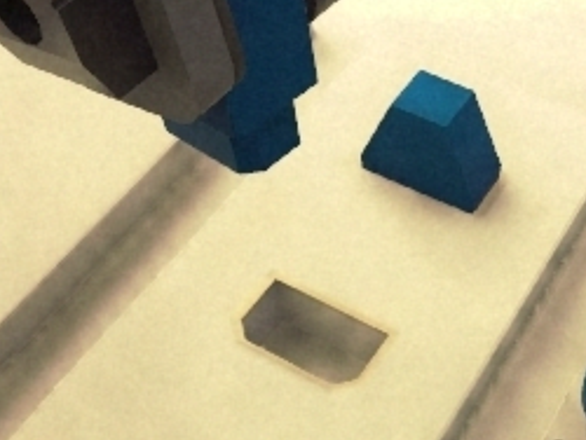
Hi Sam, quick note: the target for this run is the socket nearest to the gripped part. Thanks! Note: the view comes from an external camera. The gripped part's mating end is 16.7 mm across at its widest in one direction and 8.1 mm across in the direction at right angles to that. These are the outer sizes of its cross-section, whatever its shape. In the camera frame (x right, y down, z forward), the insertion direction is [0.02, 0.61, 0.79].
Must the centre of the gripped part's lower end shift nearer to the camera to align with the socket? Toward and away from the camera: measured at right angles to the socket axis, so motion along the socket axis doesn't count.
yes
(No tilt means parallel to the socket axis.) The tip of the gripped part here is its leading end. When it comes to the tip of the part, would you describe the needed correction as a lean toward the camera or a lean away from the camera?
Away
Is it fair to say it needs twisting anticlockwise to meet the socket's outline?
Yes
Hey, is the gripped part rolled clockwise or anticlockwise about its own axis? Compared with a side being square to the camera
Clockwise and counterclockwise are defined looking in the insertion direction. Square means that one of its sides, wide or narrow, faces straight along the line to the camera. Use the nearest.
anticlockwise
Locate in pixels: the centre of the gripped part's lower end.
(227, 134)
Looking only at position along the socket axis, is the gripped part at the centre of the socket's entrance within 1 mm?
no
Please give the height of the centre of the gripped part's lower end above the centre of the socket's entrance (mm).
40.3
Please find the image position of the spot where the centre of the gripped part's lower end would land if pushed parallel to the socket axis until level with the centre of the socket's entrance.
(262, 324)
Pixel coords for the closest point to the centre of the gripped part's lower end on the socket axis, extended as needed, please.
(288, 143)
